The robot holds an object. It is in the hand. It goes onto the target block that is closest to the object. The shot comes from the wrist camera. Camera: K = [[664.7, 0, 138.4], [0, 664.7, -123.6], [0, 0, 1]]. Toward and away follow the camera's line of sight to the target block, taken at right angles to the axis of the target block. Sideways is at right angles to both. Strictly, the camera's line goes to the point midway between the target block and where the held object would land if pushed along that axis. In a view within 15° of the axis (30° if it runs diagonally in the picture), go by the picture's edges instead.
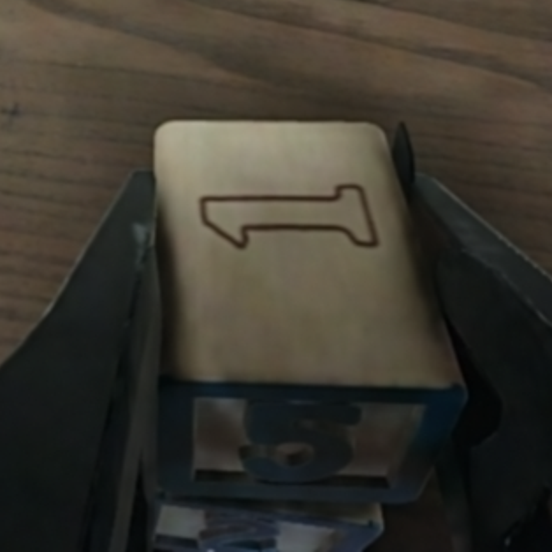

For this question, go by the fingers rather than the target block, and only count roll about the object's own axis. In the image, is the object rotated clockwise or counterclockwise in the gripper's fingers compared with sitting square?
counterclockwise
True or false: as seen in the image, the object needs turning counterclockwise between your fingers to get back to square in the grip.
False
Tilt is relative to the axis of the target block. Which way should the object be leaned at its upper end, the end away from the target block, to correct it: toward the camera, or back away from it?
Toward the camera
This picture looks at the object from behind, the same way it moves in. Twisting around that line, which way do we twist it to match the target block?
Clockwise.
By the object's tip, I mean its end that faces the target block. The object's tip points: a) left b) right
b
